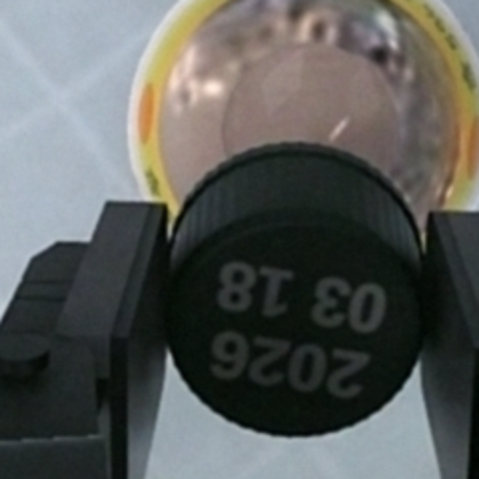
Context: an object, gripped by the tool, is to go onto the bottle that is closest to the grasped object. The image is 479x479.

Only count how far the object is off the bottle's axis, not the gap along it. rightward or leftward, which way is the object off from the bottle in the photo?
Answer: leftward
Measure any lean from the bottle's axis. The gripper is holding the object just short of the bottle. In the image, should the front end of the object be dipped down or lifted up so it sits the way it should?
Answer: down
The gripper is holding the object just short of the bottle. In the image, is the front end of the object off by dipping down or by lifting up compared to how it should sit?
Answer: up
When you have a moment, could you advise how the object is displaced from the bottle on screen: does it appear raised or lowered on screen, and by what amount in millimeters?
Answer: Lowered, 14.9 mm
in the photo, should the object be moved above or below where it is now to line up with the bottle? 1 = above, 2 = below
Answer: 1
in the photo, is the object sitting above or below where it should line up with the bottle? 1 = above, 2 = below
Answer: 2
